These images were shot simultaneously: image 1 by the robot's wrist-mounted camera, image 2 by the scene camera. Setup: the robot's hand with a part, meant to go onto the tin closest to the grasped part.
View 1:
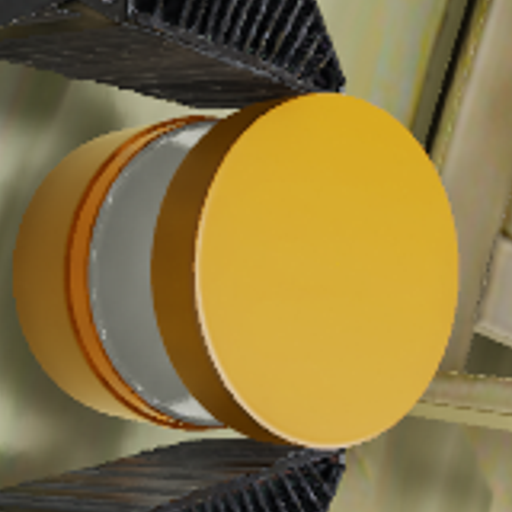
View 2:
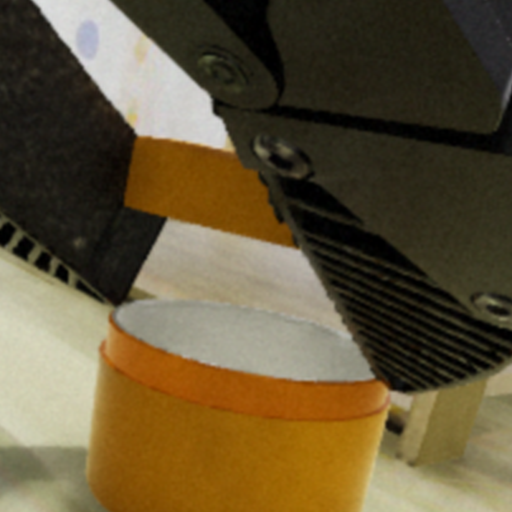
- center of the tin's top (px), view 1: (224, 273)
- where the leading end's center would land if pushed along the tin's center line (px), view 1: (235, 271)
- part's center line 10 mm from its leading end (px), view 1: (335, 270)
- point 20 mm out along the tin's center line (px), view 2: (276, 221)
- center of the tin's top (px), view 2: (254, 335)

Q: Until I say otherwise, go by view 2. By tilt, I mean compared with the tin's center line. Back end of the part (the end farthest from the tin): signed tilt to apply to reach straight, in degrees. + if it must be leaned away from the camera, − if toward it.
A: -5°

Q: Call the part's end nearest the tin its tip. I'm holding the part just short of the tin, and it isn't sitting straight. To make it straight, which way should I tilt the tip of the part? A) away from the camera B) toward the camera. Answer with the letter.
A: A

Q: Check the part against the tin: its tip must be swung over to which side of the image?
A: Right

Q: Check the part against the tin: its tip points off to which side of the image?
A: Left
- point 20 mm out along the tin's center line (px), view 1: (293, 273)
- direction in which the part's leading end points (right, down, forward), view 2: [-0.23, 0.95, 0.21]
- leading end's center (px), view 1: (291, 271)
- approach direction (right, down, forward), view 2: [-0.20, 0.93, 0.30]
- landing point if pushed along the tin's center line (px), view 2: (259, 333)
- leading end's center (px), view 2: (276, 241)

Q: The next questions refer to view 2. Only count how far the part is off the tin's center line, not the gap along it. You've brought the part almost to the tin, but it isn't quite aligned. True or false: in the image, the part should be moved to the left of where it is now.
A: True

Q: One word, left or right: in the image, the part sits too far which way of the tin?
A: right
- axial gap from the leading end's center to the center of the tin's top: 16.5 mm
